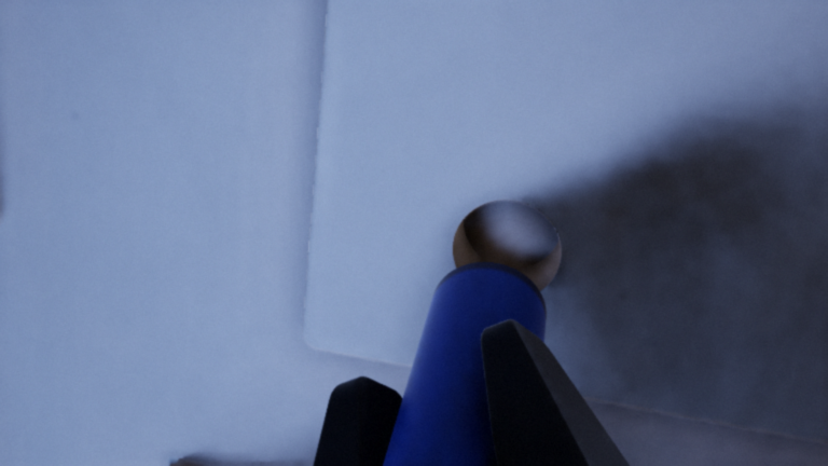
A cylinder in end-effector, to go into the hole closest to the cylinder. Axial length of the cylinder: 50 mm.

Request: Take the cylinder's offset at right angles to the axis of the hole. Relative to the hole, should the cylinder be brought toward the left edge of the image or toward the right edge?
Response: It should be brought toward the right edge.
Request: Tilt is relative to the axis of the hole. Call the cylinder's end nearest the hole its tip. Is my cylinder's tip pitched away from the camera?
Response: No.
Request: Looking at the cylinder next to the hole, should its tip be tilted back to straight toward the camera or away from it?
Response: Its tip should be tilted back away from the camera.
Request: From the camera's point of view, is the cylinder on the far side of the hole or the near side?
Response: The far side
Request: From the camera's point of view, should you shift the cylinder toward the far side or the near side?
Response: The near side
